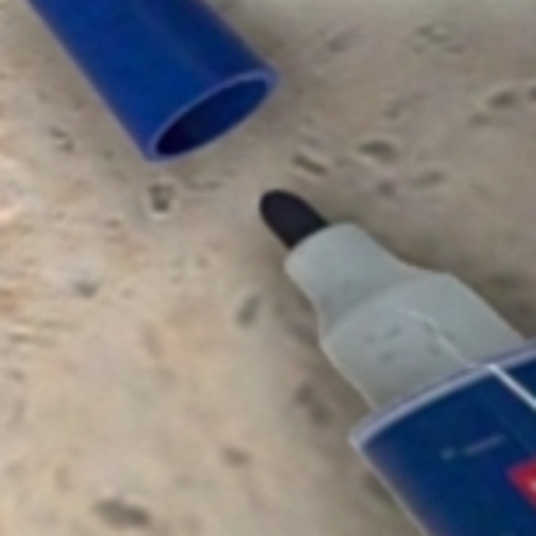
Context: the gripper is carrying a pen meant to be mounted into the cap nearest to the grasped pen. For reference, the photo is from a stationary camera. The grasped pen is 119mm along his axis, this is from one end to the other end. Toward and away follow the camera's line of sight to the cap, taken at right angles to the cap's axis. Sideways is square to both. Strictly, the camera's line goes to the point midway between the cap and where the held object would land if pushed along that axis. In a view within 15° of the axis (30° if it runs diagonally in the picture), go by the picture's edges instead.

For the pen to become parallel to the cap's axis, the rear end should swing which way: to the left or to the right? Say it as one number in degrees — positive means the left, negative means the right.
3
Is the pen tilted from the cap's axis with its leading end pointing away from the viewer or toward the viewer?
Away
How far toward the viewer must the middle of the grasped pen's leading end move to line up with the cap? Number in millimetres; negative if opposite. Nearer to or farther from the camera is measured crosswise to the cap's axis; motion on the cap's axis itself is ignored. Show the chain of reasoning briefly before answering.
Leading end at [266, 193], cap at [210, 119]
Gap along the axis ≈ 8.7 mm
Pushed straight in, it lands at [215, 134]
Its miss has a component of 14.9 px away from the viewer
Scale that way ≈ 2.94 px/mm
Offset = 14.9 / 2.94 = 5.1 mm
Final answer: 5.1
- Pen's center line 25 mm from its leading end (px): [475, 405]
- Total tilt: 14°
